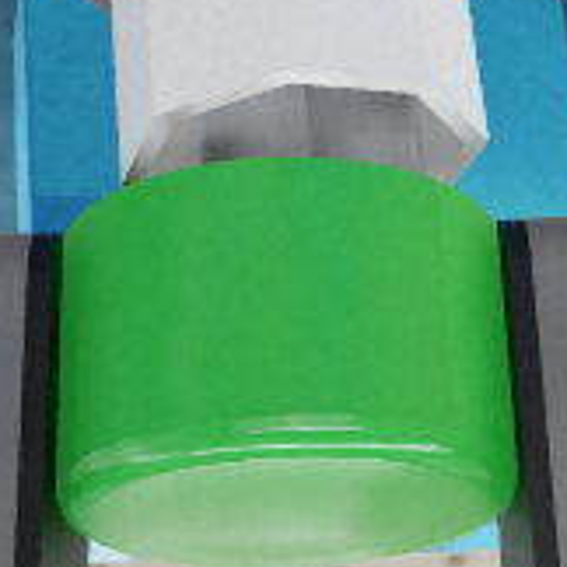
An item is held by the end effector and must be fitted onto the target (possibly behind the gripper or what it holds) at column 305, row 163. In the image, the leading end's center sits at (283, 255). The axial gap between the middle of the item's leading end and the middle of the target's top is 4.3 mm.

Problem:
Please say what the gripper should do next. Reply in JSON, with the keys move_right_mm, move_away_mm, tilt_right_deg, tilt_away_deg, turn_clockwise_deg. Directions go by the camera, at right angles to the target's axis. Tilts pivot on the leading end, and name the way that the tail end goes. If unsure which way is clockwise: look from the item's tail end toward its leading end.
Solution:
{"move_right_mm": 2.2, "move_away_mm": -5.3, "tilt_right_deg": 3, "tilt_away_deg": -1, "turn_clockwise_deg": 0}
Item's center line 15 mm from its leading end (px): (288, 459)
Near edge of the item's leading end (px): (271, 157)
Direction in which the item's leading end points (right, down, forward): [-0.06, -0.91, 0.40]
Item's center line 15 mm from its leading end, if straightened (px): (302, 457)
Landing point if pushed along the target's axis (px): (277, 200)
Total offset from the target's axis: 6 mm
